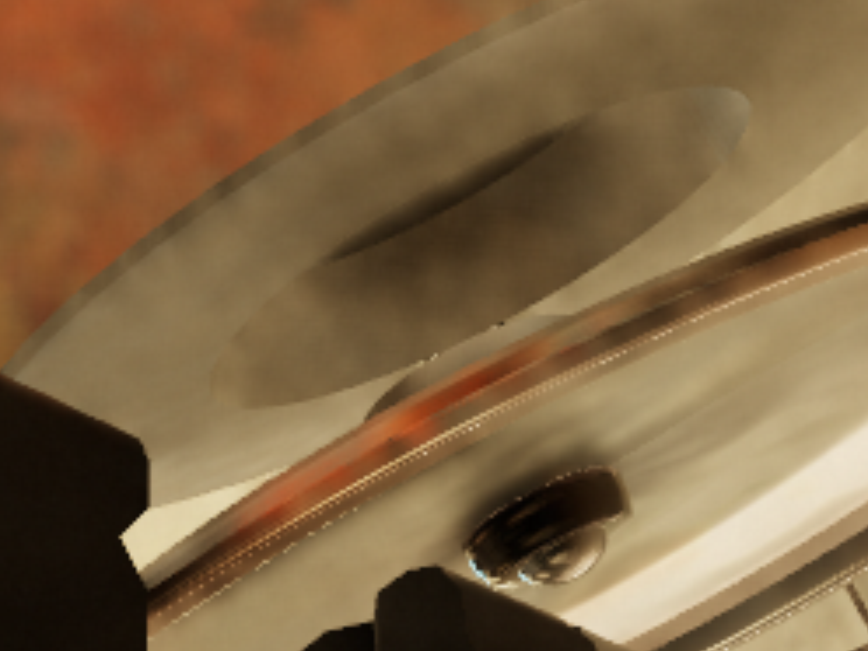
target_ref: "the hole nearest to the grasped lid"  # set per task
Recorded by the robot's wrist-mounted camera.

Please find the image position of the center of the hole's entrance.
(482, 259)
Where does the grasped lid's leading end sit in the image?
(472, 382)
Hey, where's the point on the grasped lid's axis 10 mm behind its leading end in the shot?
(540, 510)
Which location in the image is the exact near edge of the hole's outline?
(444, 179)
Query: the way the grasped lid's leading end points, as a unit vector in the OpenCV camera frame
[-0.40, -0.80, 0.44]
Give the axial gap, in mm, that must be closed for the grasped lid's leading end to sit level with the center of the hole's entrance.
6.8 mm
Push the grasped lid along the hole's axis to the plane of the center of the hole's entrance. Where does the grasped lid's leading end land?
(426, 298)
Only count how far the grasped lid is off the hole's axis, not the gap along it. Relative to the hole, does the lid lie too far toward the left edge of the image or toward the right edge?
It lies too far toward the left edge.
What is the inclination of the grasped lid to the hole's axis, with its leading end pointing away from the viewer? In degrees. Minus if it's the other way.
6.7
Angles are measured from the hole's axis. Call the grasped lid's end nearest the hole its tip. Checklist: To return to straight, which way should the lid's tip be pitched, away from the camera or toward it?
The tip should be pitched 6.7° toward the camera.
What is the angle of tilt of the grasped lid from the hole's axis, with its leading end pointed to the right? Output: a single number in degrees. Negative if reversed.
0.4
